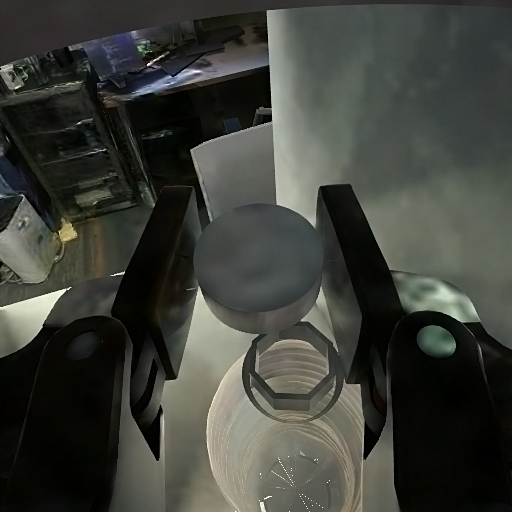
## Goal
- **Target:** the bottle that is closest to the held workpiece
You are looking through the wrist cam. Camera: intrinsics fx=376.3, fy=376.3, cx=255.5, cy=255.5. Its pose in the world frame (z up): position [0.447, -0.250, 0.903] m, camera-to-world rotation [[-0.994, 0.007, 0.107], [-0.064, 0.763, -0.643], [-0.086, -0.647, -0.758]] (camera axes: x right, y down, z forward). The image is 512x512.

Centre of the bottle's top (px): [291, 357]
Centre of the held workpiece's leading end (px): [260, 278]
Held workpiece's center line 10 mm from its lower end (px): [258, 254]
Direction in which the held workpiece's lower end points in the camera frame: [0.07, 0.55, 0.84]
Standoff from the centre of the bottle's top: 19.1 mm
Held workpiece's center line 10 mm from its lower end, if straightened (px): [257, 250]
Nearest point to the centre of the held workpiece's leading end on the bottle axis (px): [290, 317]
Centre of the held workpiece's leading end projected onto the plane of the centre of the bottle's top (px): [266, 320]
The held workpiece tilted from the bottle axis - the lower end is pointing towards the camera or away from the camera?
Away
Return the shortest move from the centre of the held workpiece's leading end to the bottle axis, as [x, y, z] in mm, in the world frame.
[-6.9, 10.6, 0.0]
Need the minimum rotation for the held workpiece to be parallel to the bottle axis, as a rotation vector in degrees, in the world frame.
[7, 1, 0]
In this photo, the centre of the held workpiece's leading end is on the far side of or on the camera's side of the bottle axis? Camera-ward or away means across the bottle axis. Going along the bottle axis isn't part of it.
Far side
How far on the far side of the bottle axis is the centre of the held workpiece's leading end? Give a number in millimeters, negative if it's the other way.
11.3
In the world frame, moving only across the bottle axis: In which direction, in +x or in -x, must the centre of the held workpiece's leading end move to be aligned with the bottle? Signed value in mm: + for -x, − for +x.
6.9
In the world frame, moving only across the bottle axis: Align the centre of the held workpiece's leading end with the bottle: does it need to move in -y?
No
